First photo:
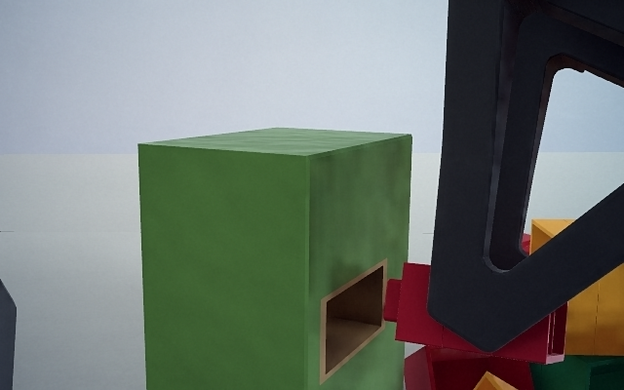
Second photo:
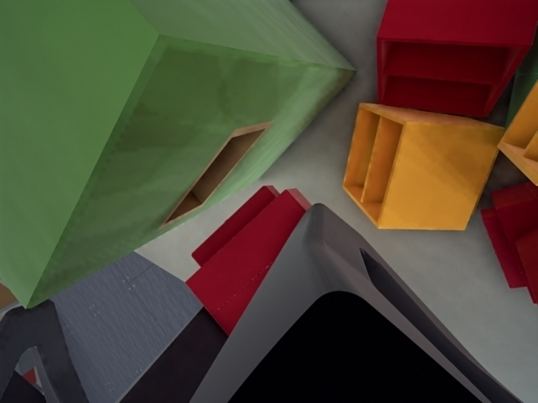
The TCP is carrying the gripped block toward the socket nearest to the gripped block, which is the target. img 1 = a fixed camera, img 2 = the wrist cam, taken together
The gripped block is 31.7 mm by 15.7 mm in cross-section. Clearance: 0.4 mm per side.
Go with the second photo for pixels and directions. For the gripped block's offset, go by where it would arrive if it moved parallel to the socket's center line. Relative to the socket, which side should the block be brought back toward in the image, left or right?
Right
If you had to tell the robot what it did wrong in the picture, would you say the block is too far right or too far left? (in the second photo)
I'd say it's too far left.
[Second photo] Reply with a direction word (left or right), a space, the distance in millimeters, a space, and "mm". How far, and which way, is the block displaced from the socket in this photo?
left 4 mm
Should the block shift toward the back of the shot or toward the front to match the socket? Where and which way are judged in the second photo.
Toward the back
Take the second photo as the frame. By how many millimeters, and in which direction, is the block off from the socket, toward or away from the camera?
4 mm toward the camera
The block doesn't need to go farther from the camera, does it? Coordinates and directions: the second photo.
Yes, it does.
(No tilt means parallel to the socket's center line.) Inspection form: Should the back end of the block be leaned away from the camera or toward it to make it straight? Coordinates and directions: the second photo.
The back end should be leaned 2.1° away from the camera.
